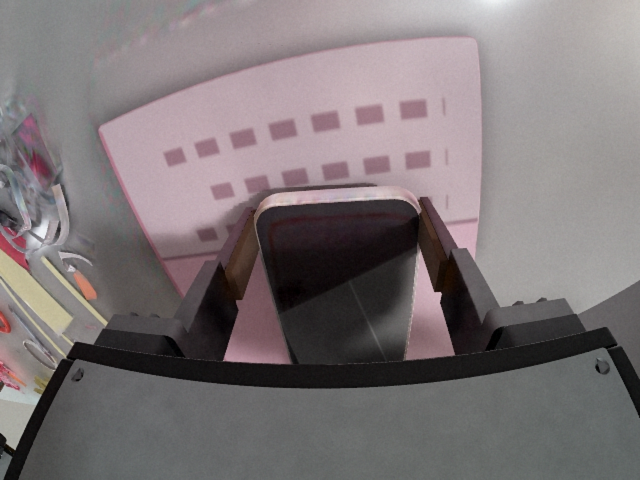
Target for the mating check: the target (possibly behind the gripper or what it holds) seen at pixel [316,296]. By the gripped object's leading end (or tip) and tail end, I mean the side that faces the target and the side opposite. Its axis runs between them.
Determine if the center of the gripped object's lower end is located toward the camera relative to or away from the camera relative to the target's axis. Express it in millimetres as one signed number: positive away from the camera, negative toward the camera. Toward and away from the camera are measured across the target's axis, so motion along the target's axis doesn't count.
-9
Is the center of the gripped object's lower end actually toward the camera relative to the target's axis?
yes
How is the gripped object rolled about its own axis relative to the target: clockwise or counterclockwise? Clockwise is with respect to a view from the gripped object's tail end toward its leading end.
clockwise
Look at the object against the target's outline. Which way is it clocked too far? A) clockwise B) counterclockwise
A
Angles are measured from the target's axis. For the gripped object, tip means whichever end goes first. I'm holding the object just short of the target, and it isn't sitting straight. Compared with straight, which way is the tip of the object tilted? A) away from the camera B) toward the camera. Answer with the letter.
A
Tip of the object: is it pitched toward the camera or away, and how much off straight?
Away, 1.7°
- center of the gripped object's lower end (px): (345, 313)
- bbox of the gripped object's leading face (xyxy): [254, 183, 417, 382]
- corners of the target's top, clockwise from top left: (95, 127), (477, 35), (451, 384), (249, 395)
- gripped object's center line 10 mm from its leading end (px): (345, 326)
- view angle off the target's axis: 45.7 degrees
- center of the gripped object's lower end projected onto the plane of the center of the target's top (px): (345, 288)
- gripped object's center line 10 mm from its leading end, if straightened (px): (345, 326)
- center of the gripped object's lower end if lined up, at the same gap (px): (313, 321)
